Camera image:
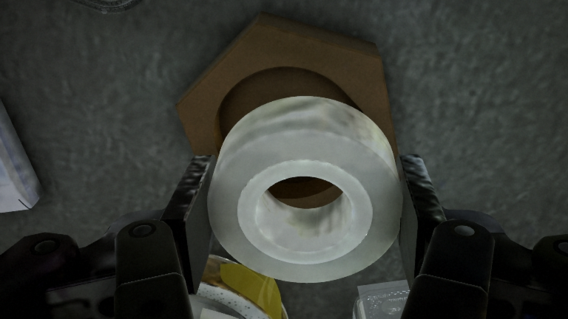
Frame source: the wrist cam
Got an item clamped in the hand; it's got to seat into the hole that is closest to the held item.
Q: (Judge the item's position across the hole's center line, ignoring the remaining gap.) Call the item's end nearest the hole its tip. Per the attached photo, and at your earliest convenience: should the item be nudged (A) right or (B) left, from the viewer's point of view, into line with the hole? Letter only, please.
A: B
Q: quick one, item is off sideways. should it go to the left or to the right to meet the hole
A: to the left
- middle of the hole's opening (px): [289, 137]
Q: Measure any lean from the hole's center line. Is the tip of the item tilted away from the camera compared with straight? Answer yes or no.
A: no
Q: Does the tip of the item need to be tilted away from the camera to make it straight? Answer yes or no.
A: yes
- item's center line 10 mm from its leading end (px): [308, 194]
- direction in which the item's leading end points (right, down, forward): [0.05, -0.55, 0.84]
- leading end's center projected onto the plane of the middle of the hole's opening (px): [309, 127]
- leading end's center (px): [309, 174]
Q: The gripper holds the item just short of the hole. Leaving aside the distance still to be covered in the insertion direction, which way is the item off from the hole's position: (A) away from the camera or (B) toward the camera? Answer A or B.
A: B
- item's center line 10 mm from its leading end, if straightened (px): [309, 191]
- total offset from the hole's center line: 8 mm
